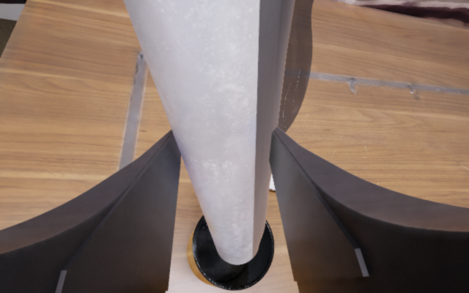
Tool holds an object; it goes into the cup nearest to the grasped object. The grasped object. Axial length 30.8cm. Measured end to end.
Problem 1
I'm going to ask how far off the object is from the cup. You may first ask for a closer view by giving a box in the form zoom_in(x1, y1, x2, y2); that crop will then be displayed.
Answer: zoom_in(150, 43, 400, 293)
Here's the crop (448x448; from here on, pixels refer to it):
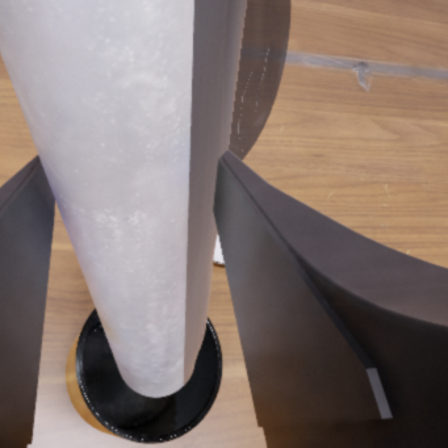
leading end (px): (156, 356)
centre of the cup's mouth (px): (151, 357)
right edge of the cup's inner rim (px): (218, 359)
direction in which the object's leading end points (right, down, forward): [0.04, 0.59, 0.80]
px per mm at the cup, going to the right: 1.6
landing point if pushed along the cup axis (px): (152, 358)

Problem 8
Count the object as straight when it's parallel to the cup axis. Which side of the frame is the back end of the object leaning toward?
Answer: Left

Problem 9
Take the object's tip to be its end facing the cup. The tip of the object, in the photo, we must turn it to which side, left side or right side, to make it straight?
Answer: left

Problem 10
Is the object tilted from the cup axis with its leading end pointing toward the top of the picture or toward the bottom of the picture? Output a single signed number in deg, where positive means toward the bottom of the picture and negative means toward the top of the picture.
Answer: 11

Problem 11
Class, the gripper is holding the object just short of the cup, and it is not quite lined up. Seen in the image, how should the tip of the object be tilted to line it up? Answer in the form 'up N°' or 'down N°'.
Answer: up 11°
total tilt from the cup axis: 19 degrees
